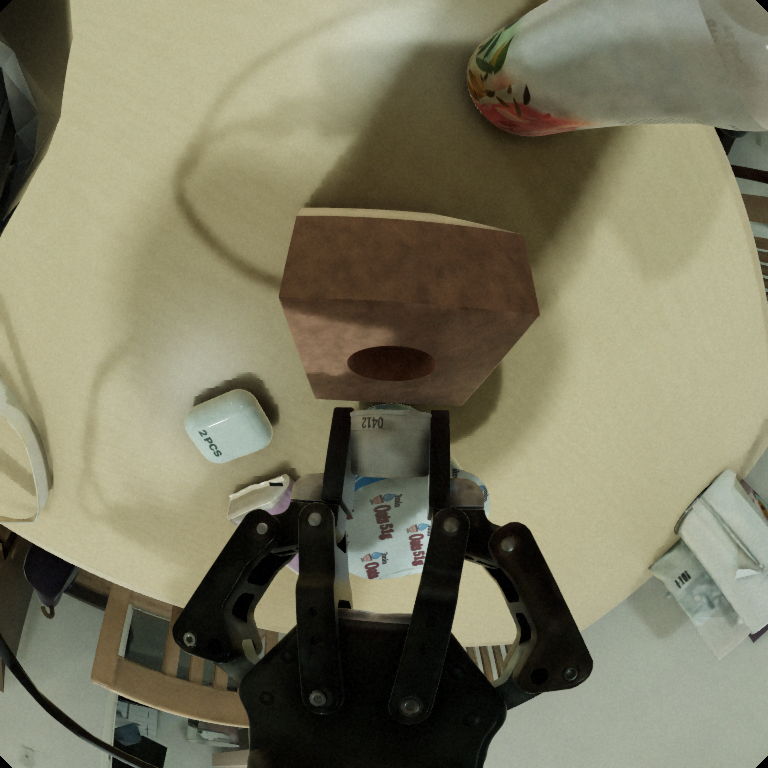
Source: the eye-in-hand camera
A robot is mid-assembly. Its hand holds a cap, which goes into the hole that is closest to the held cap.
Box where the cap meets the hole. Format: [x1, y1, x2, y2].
[250, 330, 490, 570]
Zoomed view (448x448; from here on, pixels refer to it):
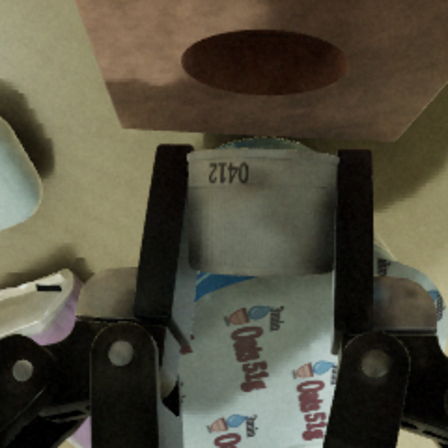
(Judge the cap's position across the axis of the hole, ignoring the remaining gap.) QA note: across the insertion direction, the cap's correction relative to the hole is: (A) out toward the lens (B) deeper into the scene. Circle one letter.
A
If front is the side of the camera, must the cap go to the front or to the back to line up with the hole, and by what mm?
To the front, 11 mm.
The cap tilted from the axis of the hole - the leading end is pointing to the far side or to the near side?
Near side
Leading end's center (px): (264, 157)
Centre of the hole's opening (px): (264, 66)
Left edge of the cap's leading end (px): (186, 155)
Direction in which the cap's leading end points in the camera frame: [0.03, -0.98, 0.19]
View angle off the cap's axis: 84 degrees
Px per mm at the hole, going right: 5.1
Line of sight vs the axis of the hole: 67 degrees
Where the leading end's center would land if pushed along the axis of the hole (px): (266, 85)
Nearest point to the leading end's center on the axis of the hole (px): (262, 142)
